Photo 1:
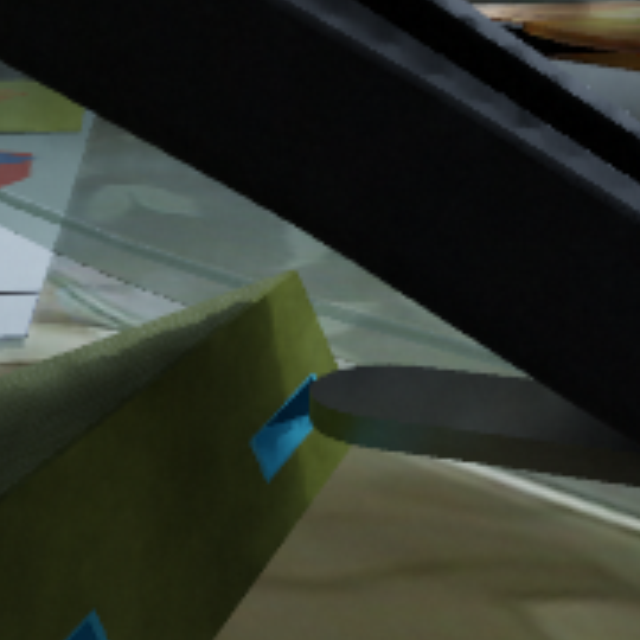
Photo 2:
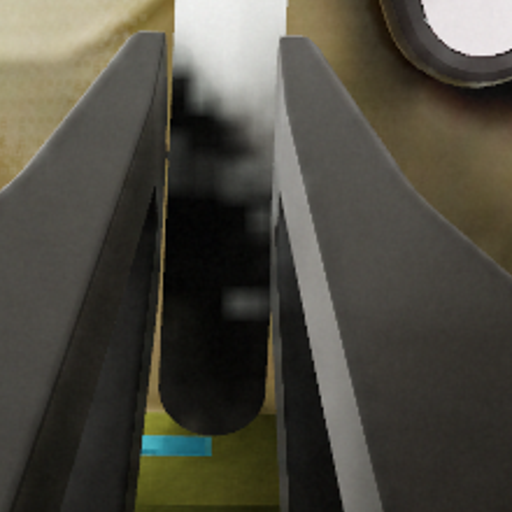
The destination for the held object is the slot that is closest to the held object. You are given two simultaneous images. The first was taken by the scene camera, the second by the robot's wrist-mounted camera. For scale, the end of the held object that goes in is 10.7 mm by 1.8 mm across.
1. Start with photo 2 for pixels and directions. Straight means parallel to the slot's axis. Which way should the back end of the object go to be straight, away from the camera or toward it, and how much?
Toward the camera, 23 degrees.

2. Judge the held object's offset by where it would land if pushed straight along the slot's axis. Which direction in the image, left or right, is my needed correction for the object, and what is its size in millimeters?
Left, 6.2 mm

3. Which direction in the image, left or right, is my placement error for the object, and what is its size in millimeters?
Right, 6.2 mm

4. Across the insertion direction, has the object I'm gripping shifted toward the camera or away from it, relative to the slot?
It has shifted toward the camera.

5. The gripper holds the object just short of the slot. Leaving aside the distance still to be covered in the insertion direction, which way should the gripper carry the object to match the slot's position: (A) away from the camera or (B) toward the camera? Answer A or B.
A

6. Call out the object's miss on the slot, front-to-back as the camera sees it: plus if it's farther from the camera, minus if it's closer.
-3.2 mm

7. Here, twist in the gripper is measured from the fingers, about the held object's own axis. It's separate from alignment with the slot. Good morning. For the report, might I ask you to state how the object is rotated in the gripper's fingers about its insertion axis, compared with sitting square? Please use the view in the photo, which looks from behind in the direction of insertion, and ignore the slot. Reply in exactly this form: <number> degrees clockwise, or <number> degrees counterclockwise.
3 degrees clockwise

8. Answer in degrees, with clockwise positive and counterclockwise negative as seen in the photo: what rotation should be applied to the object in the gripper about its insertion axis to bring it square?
-3°

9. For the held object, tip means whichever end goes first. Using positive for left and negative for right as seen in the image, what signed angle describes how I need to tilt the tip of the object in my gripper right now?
-2°

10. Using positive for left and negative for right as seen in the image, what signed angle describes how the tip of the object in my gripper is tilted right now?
2°

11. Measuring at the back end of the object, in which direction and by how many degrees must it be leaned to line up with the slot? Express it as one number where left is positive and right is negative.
+2°

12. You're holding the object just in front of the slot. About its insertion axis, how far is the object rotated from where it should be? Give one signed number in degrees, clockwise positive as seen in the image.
+4°
